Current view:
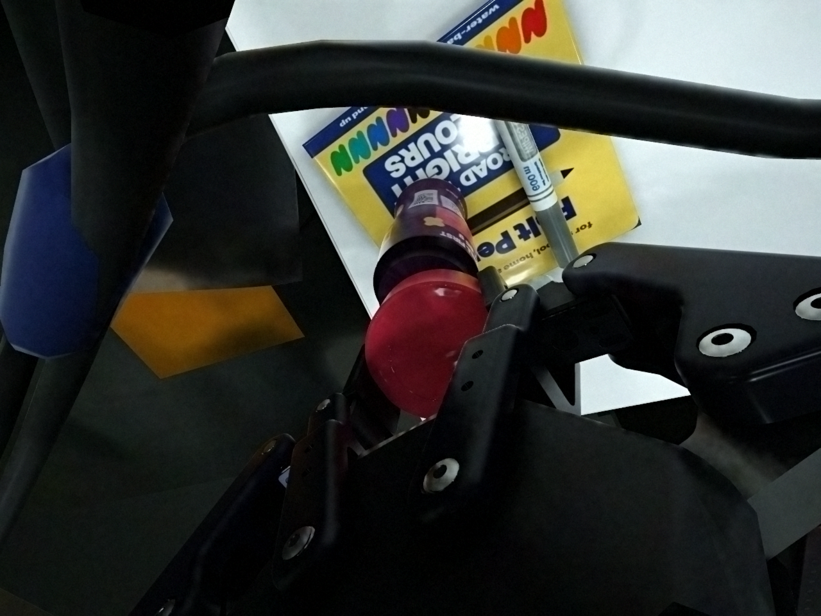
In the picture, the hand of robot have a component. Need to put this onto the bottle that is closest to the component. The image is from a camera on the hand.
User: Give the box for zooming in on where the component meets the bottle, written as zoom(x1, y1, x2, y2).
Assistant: zoom(290, 200, 530, 440)
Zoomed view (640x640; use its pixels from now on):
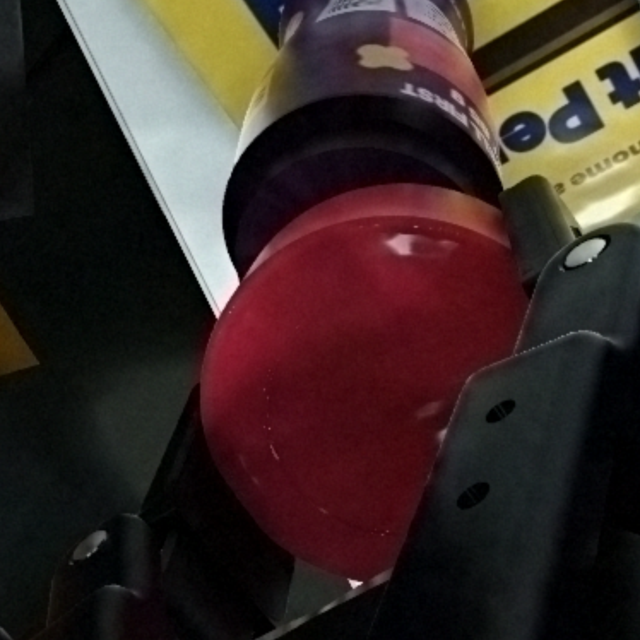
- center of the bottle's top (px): (361, 263)
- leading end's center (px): (403, 357)
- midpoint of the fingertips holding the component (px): (400, 332)
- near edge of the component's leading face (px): (414, 183)
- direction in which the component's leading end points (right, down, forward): [0.12, -0.28, 0.95]
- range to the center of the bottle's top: 17.6 cm
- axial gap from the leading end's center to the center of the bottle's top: 29.3 mm
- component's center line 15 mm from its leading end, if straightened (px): (403, 428)
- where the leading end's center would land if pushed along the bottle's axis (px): (404, 248)
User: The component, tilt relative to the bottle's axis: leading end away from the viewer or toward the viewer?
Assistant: away
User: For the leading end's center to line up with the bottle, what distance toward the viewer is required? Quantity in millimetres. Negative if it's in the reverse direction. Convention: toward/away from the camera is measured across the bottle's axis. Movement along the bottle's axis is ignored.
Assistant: -3.0
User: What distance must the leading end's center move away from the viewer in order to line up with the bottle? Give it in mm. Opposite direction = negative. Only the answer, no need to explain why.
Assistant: 3.0
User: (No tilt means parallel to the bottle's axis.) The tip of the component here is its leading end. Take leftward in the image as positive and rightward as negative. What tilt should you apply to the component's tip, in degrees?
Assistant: 4°
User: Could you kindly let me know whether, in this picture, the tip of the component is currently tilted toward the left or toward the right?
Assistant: The tip is tilted toward the right.
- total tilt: 17°
